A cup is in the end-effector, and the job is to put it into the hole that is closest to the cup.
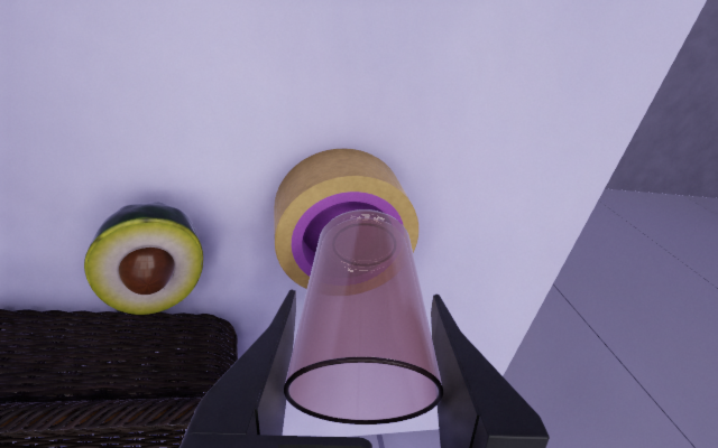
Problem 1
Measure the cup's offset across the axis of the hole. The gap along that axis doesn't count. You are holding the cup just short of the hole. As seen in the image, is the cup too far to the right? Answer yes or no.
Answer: Yes
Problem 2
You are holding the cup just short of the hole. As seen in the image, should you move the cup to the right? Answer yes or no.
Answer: No
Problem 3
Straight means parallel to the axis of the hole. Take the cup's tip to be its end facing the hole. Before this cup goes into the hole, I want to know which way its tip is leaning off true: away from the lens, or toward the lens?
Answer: Toward the lens
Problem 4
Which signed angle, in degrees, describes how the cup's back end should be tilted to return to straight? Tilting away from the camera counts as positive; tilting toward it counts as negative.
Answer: -9°
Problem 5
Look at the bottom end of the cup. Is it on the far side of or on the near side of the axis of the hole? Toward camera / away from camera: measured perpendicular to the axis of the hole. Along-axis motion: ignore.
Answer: near side
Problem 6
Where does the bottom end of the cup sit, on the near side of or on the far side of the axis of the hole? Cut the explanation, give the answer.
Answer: near side
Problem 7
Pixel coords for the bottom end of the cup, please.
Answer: (364, 238)
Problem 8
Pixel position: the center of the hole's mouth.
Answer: (349, 242)
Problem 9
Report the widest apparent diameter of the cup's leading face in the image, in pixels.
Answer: 84 px
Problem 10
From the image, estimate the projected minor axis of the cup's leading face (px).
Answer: 57 px
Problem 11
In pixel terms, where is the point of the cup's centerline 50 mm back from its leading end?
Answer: (363, 309)
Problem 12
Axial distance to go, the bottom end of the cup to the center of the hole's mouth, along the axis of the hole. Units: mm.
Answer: 7.3 mm
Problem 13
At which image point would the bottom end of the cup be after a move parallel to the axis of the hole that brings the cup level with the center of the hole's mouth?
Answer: (362, 231)
